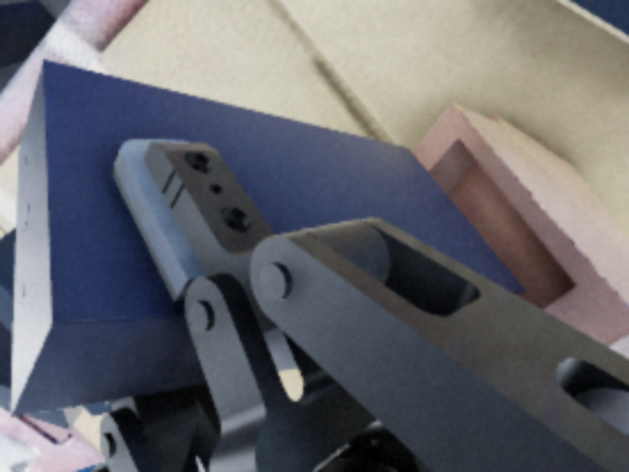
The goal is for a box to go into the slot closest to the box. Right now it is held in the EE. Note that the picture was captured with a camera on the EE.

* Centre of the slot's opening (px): (472, 230)
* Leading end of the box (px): (431, 235)
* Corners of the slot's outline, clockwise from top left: (458, 137), (576, 285), (489, 349), (406, 196)
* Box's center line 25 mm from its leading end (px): (393, 233)
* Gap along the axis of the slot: 10 mm
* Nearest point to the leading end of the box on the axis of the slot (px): (453, 225)
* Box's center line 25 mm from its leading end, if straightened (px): (384, 222)
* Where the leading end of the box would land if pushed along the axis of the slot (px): (449, 241)
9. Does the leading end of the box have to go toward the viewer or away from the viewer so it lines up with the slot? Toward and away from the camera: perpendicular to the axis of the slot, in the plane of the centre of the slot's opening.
Toward
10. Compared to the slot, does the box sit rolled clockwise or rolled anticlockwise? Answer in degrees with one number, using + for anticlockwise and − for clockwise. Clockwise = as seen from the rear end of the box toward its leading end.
-1
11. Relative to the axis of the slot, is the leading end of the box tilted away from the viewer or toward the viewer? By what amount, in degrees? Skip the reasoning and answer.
13 degrees away
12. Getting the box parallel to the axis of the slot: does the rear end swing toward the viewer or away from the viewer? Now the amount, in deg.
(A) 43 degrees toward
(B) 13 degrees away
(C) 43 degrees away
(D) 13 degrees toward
B
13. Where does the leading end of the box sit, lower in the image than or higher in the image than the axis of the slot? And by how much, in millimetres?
7 mm lower
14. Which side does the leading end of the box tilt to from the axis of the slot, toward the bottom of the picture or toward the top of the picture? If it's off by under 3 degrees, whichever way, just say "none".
Up
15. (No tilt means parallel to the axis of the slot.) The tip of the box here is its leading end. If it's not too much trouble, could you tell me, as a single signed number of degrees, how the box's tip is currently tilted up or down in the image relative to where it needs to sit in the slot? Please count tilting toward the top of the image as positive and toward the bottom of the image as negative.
+7°
